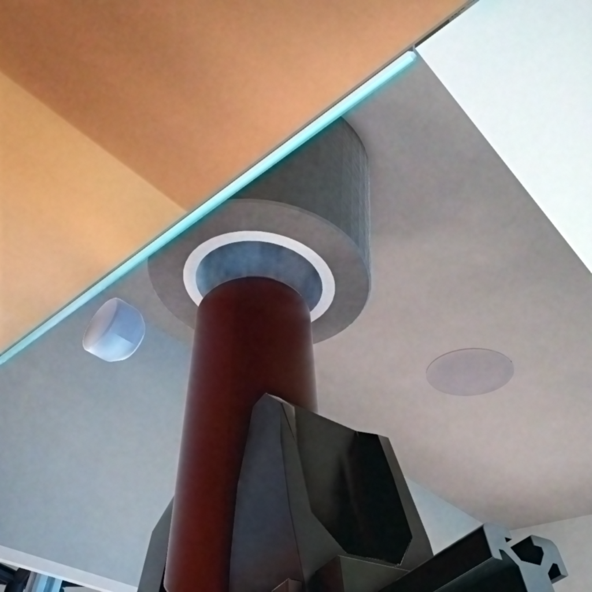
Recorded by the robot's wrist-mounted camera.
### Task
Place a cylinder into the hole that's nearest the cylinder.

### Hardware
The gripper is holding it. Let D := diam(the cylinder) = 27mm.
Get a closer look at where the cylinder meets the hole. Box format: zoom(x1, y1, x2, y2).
zoom(170, 210, 430, 470)
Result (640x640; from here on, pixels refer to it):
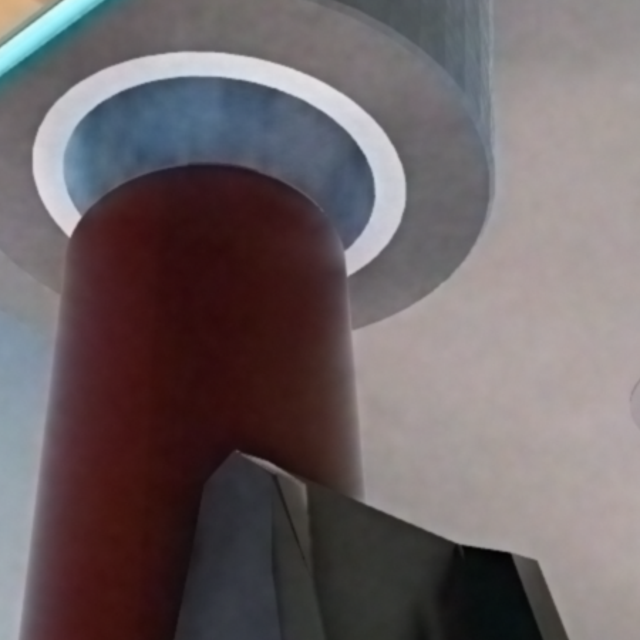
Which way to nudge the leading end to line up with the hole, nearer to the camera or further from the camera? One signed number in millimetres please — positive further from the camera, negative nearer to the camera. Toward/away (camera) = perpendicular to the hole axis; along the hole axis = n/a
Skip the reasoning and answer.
-3.8
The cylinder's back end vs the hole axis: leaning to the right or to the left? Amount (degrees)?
5 deg right
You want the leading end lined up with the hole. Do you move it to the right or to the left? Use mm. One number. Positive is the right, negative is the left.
0.1
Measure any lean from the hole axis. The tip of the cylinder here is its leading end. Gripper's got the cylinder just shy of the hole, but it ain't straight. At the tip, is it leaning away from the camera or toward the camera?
Away
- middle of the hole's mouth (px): [219, 187]
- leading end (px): [206, 267]
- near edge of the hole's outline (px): [235, 78]
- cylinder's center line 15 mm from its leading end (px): [204, 382]
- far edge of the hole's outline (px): [205, 281]
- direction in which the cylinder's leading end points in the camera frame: [-0.04, -0.65, 0.76]
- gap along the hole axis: 6.9 mm
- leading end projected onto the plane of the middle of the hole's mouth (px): [214, 212]
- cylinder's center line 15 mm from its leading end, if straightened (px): [187, 398]
